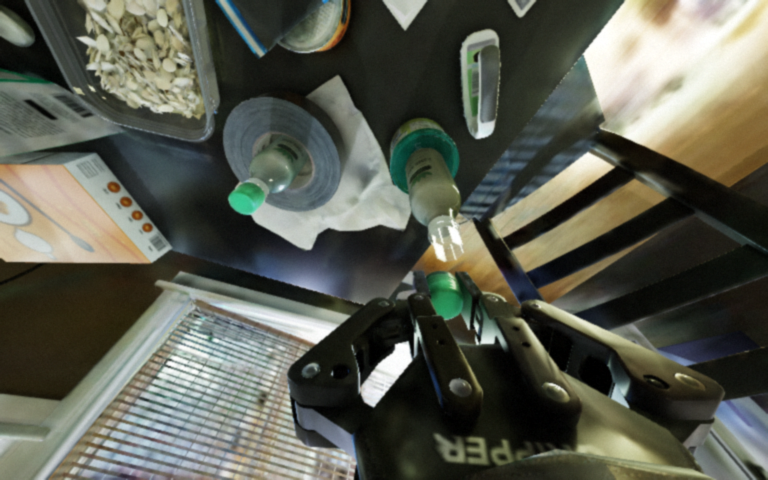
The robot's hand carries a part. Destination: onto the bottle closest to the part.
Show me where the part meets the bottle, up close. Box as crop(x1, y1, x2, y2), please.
crop(370, 220, 500, 350)
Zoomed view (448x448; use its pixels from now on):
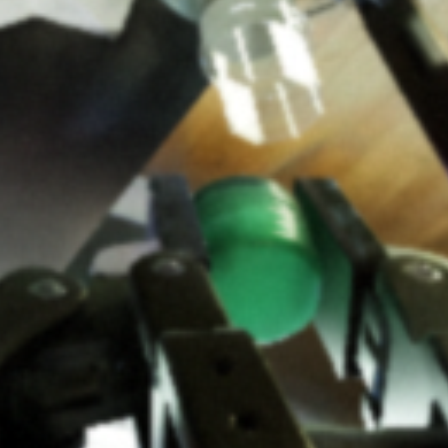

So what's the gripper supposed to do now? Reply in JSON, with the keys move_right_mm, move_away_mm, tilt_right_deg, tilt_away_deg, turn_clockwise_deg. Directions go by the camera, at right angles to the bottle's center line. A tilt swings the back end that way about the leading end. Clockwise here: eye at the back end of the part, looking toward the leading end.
{"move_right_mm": 12.6, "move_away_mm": -14.0, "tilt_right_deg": -2, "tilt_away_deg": 14, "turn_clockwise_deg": 0}

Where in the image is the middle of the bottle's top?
[273, 109]

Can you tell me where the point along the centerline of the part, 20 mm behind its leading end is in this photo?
[255, 292]

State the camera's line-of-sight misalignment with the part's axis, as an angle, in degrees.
38 degrees

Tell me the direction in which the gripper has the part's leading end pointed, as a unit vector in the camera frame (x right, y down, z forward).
[0.06, -0.43, 0.90]

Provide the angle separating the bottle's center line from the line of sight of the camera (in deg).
44 degrees

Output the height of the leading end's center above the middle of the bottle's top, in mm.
17 mm

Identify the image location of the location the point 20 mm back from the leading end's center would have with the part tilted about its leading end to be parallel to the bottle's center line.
[256, 310]

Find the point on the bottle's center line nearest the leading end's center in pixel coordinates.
[291, 169]

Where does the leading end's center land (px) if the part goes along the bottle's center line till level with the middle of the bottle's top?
[226, 165]
